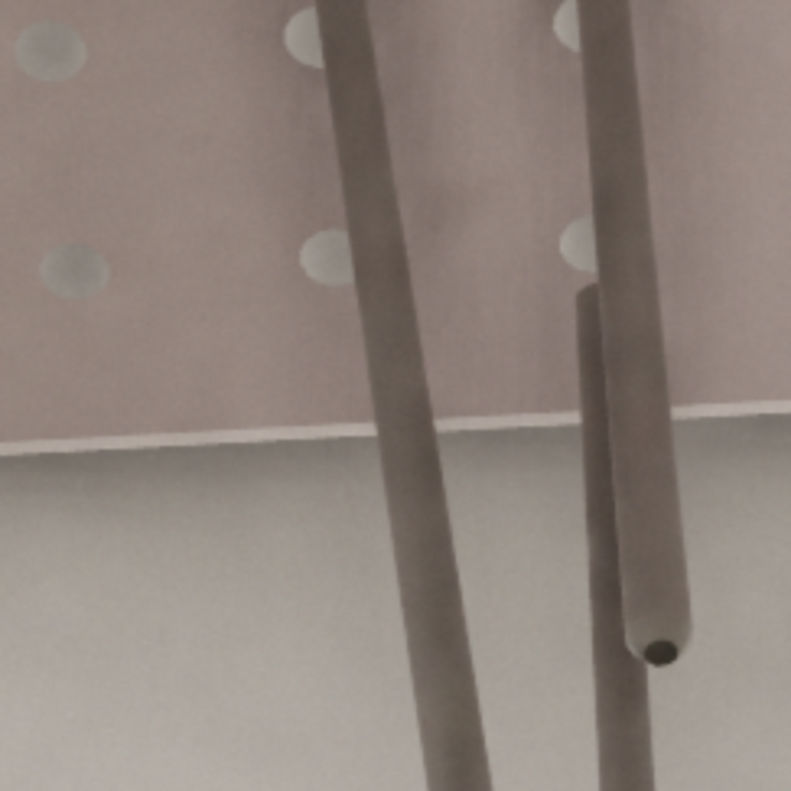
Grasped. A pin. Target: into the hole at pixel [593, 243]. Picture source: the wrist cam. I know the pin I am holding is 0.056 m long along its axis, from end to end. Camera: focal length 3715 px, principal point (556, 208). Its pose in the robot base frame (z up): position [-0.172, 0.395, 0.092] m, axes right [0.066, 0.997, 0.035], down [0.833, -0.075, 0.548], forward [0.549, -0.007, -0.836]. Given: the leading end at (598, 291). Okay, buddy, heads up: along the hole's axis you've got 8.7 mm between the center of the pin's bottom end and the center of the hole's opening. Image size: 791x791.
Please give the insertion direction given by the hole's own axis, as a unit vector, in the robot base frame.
[0.00, 0.00, -1.00]
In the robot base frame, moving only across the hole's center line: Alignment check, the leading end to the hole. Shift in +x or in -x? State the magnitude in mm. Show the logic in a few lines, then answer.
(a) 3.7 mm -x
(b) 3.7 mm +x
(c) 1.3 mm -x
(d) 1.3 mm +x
Move right ≈ 0.0 mm, along [0.00, 1.00, 0.00]
Move away from the camera ≈ 3.7 mm, along [1.00, 0.00, 0.00]
x: 0.0 × 0.0 + 3.7 × 1.0 = 3.7 mm
=> b
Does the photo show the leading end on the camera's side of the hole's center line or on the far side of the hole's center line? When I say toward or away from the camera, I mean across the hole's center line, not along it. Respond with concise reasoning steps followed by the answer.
Leading end at (598, 291), hole at (593, 243)
Gap along the axis ≈ 8.7 mm
Pushed straight in, it lands at (587, 160)
Its miss has a component of 82.8 px towards the camera
Scale that way ≈ 22.1 px/mm
Offset = 82.8 / 22.1 = 3.7 mm
=> Camera's side
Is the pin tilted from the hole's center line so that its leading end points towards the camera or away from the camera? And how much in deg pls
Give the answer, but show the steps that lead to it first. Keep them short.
Leading end at (598, 291)
20 mm back along its center line: (620, 681)
If it were straight, that would be at (626, 656)
The difference has a component of 25.9 px away from the camera
At about 24.6 px/mm, that's 25.9 / 24.6 = 1.1 mm
Its back end leans asin(1.1 / 20) = 3° that way, so its leading end points towards the camera
=> Towards, 3°
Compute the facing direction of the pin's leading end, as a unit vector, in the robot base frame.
[-0.05, 0.01, -1.00]
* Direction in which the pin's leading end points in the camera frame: [-0.03, -0.59, 0.81]
